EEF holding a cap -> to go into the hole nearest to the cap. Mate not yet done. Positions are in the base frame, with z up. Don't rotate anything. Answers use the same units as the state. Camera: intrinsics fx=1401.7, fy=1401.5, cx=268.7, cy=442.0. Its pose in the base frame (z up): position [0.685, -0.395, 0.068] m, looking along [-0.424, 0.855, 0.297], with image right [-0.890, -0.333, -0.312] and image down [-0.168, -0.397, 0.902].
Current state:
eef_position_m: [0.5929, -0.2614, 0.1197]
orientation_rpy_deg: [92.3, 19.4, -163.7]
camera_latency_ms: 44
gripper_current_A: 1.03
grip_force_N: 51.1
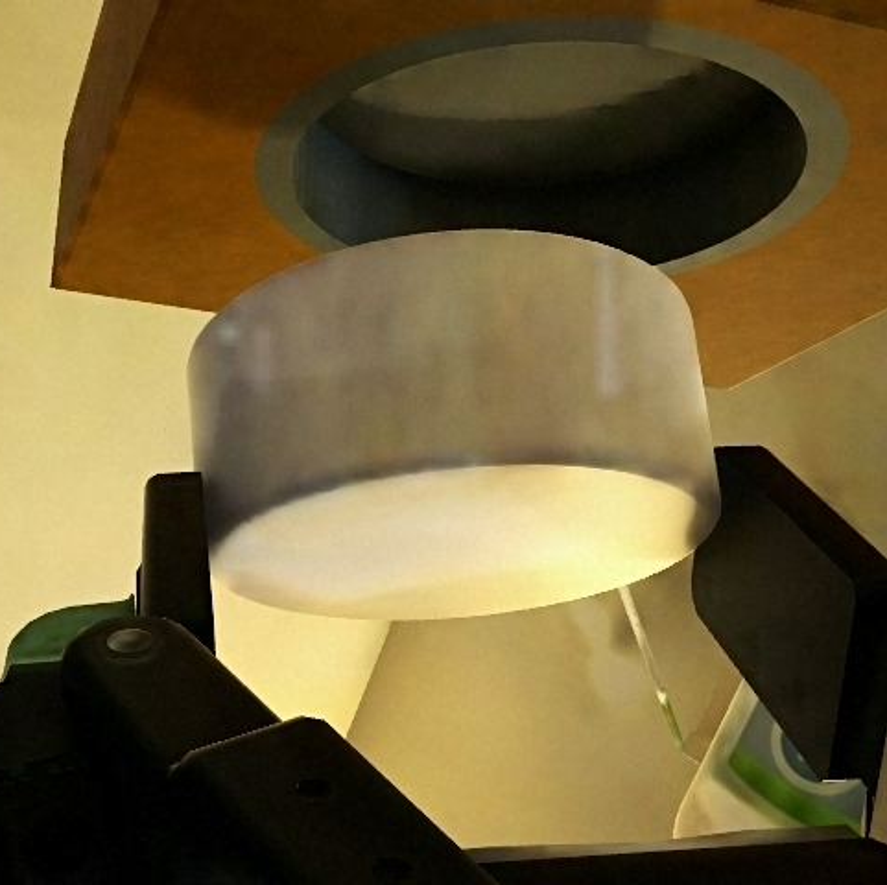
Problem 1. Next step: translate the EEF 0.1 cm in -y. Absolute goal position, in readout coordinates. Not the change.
[0.5929, -0.2624, 0.1197]
